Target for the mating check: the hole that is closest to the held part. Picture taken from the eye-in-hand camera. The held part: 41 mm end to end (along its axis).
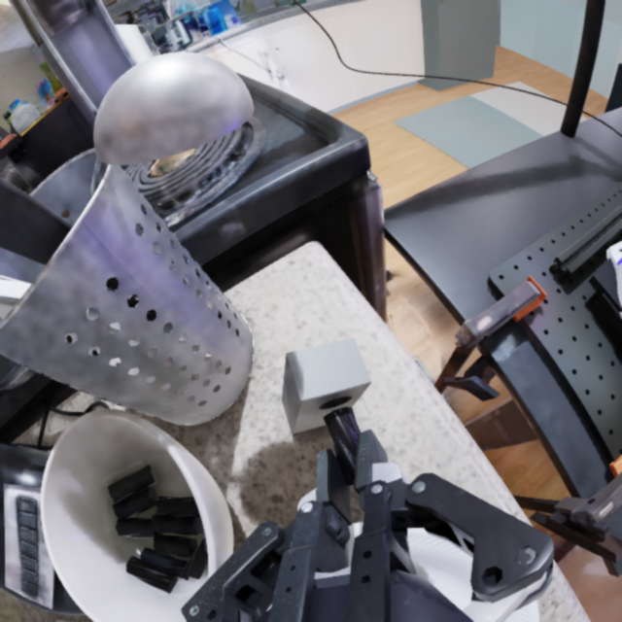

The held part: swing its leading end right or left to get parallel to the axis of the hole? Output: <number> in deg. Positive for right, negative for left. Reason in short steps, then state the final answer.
Leading end at (337, 411)
20 mm back along its center line: (349, 446)
If it were straight, that would be at (349, 446)
The difference has a component of 0.1 px left
At about 1.93 px/mm, that's 0.1 / 1.93 = 0.1 mm
Its back end leans asin(0.1 / 20) = 0° that way
Final answer: 0

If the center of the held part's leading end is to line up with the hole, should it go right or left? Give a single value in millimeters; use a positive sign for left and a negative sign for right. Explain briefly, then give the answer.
Leading end at (337, 411), hole at (335, 403)
Gap along the axis ≈ 4.3 mm
Pushed straight in, it lands at (334, 404)
Its miss has a component of 1.1 px left
Scale that way ≈ 1.86 px/mm
Offset = 1.1 / 1.86 = 0.6 mm
Final answer: -0.6

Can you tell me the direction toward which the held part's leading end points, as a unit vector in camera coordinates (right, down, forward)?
[-0.29, -0.81, 0.51]
